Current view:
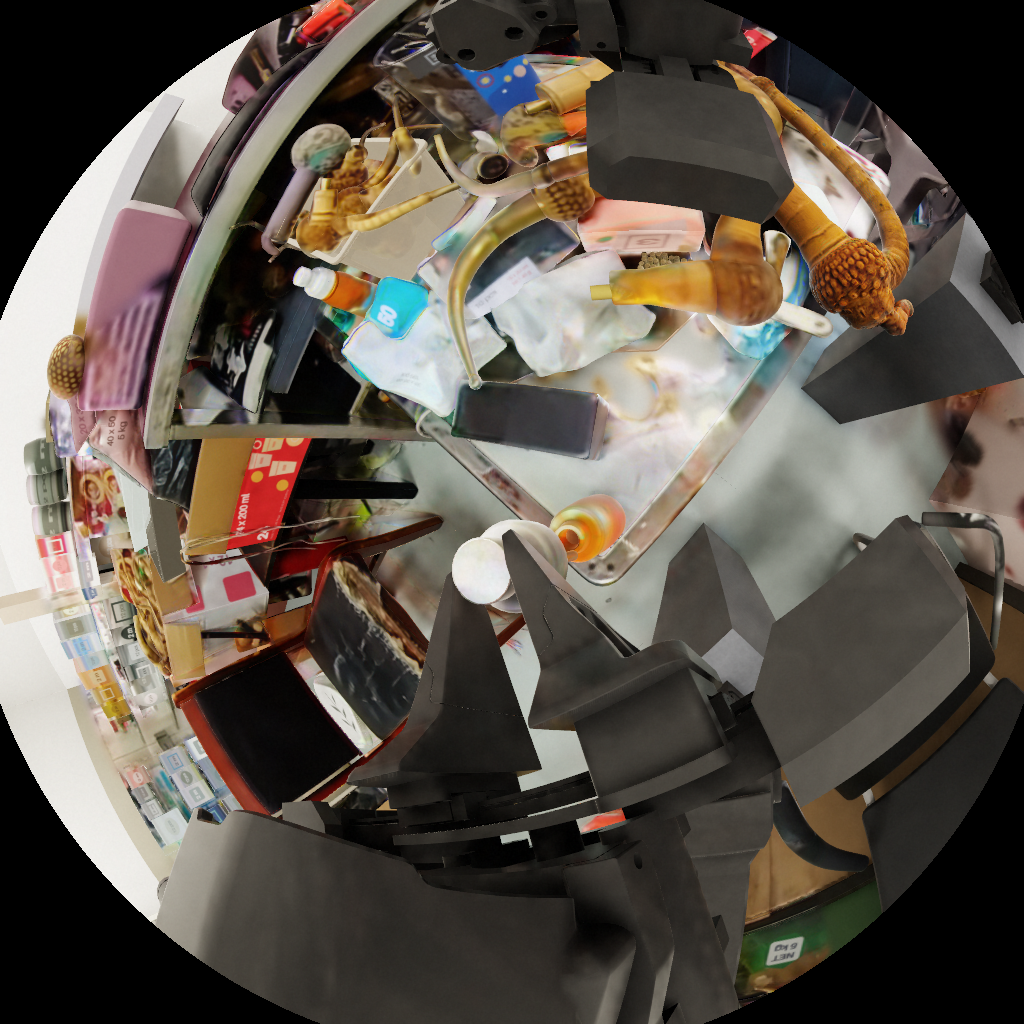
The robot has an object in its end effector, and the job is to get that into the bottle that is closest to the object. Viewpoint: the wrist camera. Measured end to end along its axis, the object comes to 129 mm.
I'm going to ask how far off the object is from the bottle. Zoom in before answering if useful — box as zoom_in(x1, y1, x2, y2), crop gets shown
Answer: zoom_in(520, 510, 620, 610)
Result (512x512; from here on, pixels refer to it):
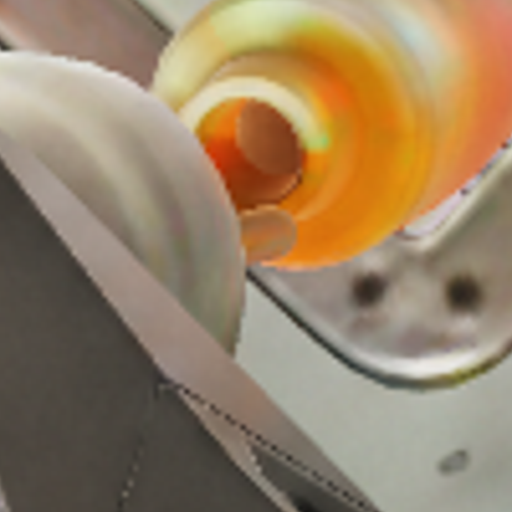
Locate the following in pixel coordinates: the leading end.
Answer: (273, 232)
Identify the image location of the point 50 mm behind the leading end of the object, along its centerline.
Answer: (152, 251)
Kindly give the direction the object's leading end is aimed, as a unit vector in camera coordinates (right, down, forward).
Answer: [0.40, 0.07, 0.91]
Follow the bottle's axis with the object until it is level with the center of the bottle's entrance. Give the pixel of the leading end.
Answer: (282, 225)
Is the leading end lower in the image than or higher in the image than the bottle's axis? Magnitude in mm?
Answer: lower, 9.0 mm
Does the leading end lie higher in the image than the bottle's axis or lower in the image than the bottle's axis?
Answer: lower
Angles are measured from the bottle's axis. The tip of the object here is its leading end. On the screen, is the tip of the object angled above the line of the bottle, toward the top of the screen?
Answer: No
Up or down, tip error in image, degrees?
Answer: Down 11°
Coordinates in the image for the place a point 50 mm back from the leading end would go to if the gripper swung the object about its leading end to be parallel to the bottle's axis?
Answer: (131, 342)
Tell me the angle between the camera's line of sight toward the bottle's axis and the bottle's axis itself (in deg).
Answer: 21 degrees
